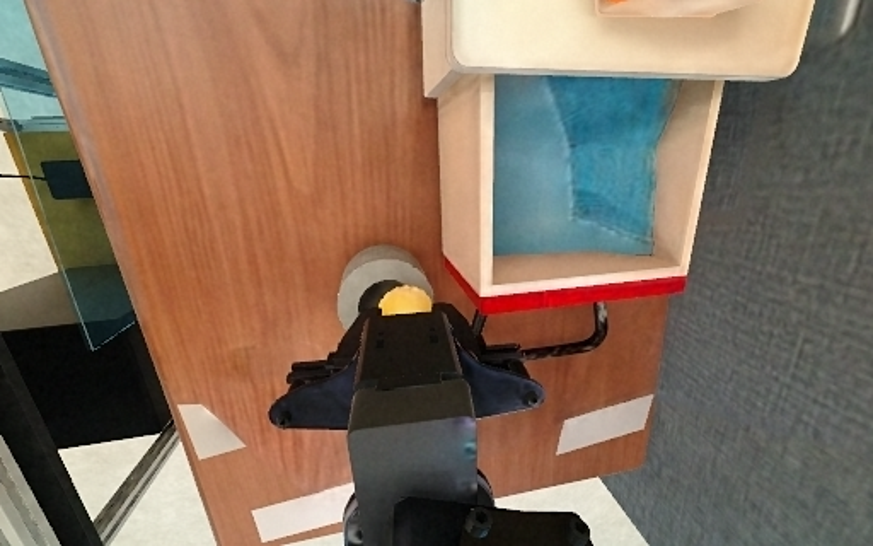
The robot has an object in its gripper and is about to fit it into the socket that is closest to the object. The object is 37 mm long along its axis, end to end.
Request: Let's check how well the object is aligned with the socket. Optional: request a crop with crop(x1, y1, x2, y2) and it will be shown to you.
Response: crop(290, 200, 470, 380)
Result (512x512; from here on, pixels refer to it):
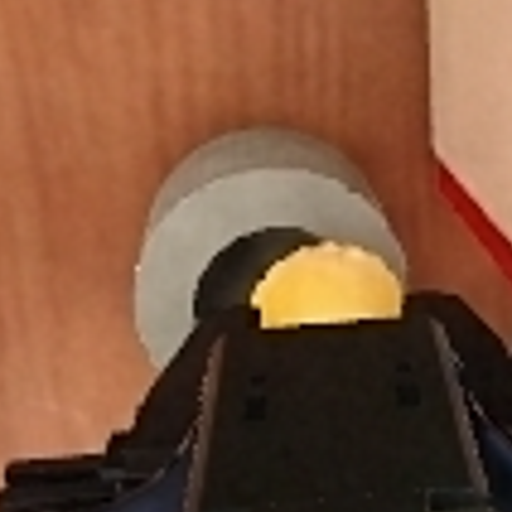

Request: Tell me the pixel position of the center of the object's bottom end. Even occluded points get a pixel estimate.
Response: (326, 307)

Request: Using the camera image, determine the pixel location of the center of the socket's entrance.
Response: (275, 300)

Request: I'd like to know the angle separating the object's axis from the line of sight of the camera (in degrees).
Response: 27.4

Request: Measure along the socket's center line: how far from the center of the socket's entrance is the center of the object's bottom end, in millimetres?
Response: Unclear at this size: about 0 to 13 mm. A closer look would settle it.

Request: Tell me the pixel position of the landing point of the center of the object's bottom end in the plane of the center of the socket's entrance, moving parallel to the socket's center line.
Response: (325, 303)

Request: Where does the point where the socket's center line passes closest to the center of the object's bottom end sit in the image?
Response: (275, 305)

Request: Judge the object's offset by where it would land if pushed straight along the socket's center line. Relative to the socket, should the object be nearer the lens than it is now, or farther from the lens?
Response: Nearer

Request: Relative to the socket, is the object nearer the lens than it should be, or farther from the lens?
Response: Farther

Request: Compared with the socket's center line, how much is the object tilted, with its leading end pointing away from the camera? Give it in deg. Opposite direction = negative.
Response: -3.6
